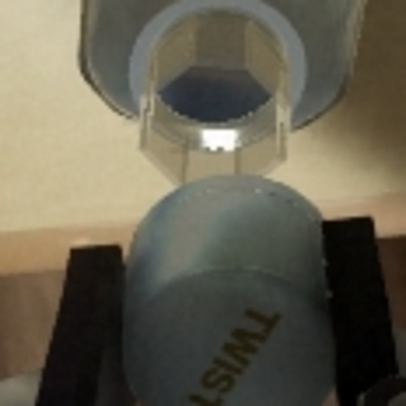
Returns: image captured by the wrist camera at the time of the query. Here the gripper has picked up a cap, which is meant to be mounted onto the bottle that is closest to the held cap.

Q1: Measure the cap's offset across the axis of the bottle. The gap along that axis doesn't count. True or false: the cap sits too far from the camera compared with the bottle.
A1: True
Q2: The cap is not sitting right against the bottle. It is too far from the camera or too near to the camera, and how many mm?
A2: Too far from the camera, by 10 mm.
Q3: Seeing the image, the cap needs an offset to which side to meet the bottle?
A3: The left
